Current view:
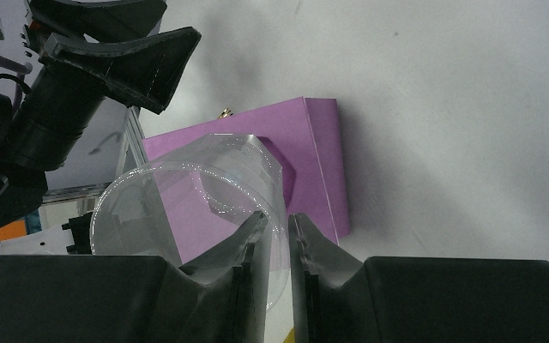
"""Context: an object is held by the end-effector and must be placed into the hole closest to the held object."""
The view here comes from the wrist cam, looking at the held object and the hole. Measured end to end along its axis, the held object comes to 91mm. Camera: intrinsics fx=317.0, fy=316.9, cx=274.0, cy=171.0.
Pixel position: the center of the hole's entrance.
(247, 182)
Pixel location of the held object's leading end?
(234, 176)
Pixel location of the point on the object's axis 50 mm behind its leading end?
(214, 211)
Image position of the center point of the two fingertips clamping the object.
(280, 208)
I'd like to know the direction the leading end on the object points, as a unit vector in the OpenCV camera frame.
[0.10, -0.36, 0.93]
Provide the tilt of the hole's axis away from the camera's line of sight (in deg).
18°
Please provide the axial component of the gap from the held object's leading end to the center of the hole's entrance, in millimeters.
7.8 mm
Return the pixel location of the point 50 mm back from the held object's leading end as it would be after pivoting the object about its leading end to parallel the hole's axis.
(210, 196)
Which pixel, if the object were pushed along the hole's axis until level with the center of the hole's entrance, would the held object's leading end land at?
(236, 173)
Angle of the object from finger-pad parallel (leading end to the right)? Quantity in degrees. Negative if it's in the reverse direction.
4
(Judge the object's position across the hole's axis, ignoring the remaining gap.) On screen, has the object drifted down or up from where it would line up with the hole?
Up
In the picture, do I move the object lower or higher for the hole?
Move it lower in the picture.
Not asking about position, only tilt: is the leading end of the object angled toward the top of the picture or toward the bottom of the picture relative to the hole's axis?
Up
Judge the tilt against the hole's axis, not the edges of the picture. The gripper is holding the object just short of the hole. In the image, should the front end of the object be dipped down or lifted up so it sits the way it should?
down
